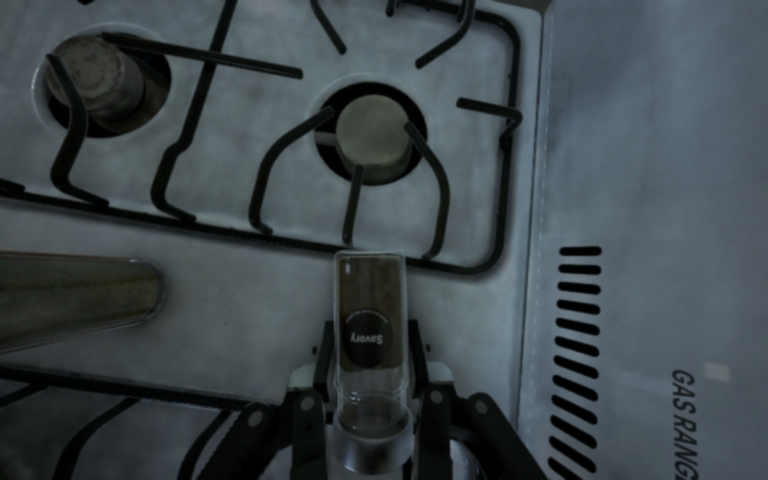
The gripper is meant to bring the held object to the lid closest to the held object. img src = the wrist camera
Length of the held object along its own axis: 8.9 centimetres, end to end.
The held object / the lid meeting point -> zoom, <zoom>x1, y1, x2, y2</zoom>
<zoom>220, 150, 550, 480</zoom>
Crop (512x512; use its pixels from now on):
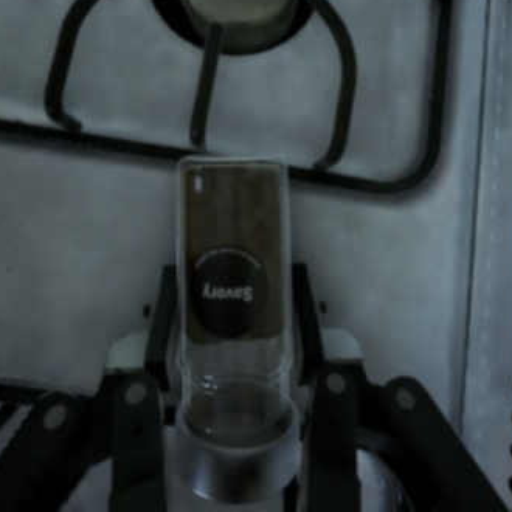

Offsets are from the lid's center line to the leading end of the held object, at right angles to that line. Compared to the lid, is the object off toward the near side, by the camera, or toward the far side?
Toward the far side, 1.6 mm.

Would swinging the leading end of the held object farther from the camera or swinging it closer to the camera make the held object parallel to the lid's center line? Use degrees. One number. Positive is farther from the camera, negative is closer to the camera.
-2

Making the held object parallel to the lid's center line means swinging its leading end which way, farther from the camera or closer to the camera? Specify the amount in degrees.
closer, 2°

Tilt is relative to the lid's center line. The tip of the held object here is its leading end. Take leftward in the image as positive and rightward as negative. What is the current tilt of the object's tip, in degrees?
-3°

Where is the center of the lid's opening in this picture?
[238, 409]

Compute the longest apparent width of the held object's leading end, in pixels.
106 px

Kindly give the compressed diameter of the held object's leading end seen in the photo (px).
65 px

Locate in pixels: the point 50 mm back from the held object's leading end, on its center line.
[234, 258]

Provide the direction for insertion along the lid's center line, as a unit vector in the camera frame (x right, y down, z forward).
[-0.04, 0.99, -0.15]

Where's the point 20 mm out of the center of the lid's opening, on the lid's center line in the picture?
[240, 349]

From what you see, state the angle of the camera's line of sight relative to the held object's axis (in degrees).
60°

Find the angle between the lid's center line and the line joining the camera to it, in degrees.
61°

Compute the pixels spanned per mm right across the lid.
2.7

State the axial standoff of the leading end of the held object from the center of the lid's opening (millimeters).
2.9 mm

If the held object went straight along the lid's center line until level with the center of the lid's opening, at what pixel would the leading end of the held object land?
[236, 406]
